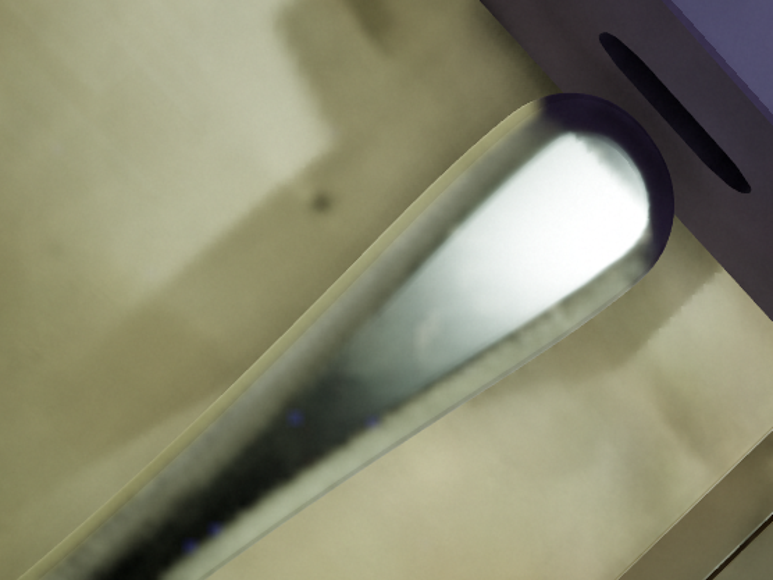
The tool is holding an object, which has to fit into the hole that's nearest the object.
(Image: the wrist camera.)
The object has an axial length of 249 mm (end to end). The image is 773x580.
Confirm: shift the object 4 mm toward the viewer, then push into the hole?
No. Tilt the object's back end 5° toward the bottom of the picture and 11° away from the viewer, pivoting on its leading end. Then make that move, and guide it straight in.

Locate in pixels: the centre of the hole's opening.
(674, 114)

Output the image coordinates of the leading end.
(647, 139)

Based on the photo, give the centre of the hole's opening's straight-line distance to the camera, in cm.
12.0 cm

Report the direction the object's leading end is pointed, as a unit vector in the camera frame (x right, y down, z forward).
[0.77, -0.60, 0.20]

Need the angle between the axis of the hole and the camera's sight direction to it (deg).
69°

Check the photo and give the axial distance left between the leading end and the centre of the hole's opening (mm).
3 mm

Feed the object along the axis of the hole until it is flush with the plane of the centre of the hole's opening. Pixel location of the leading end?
(665, 121)

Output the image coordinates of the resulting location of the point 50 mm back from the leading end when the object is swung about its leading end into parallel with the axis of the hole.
(351, 428)
